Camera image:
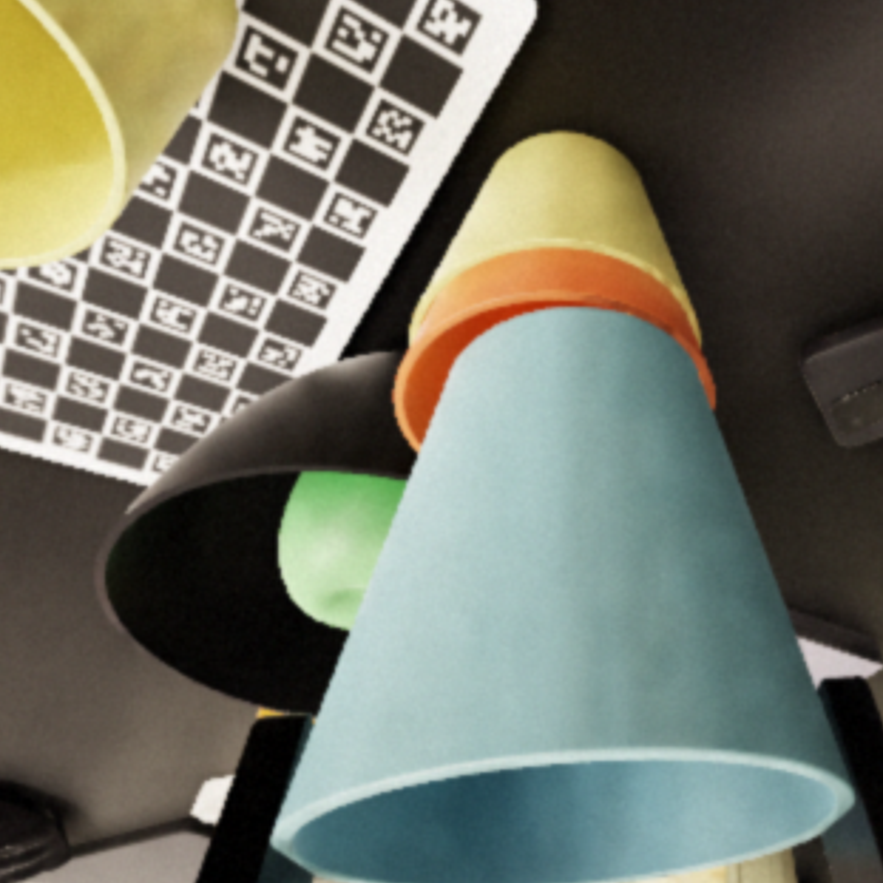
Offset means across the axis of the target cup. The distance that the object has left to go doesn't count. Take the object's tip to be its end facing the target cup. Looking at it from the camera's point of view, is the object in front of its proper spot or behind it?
front
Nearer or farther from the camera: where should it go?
farther
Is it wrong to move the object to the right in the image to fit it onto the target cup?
Yes
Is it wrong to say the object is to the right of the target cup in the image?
No
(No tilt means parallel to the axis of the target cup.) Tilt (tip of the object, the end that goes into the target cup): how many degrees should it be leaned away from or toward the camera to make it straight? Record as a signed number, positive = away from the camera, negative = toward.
2°
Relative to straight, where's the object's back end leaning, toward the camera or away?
It's leaning away from the camera.
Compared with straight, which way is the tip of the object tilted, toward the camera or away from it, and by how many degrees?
Toward the camera, 2°
